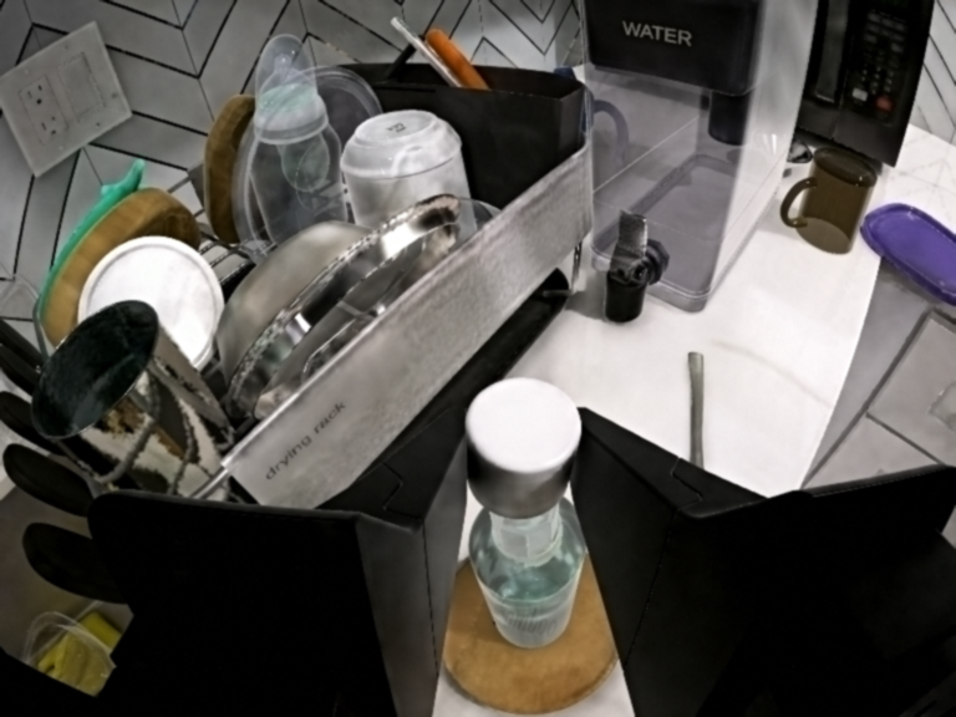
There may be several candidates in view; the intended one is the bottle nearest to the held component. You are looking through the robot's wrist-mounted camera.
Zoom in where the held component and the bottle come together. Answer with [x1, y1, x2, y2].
[440, 400, 610, 570]
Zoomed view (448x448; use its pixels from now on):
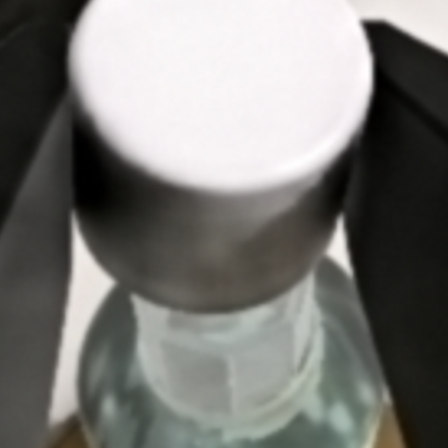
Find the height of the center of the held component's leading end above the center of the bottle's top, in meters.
0.0161
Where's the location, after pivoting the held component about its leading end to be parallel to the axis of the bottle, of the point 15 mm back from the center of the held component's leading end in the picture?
[197, 102]
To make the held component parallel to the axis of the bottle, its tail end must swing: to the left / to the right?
Left
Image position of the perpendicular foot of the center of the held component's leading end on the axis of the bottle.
[215, 195]
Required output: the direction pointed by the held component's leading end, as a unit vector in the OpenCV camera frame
[0.01, 0.68, 0.73]
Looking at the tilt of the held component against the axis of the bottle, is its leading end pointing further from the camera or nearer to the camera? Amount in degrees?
1° nearer
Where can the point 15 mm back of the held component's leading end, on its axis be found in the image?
[217, 99]
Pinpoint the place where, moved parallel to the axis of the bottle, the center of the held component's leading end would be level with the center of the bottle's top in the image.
[213, 272]
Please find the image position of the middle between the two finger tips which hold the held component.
[181, 82]
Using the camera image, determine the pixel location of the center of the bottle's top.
[222, 272]
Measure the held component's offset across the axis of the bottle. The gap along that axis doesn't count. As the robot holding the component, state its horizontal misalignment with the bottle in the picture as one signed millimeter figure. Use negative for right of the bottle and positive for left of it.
+0.8 mm
